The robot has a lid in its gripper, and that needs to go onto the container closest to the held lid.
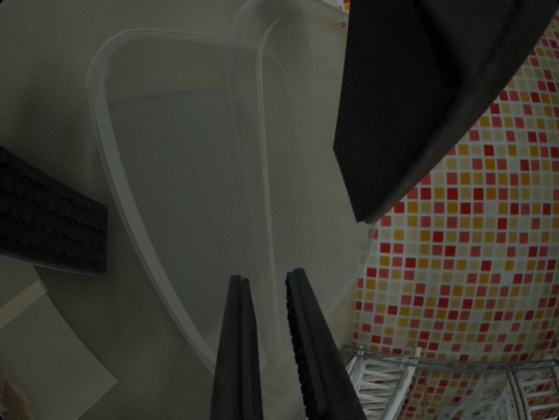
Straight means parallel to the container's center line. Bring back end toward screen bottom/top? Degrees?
Toward screen top, 18°
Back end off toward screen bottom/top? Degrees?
Toward screen bottom, 18°
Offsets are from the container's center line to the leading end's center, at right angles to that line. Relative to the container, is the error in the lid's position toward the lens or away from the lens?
Away from the lens
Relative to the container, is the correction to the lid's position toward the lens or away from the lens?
Toward the lens
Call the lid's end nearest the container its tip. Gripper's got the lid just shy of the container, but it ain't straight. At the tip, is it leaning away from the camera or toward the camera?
Away
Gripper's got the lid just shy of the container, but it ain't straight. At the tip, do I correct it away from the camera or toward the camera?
Toward
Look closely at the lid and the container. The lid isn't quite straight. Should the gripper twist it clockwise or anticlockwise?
clockwise
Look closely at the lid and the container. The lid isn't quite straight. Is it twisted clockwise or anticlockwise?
anticlockwise
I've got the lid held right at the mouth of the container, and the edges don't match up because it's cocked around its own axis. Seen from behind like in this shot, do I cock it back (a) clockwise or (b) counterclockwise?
a
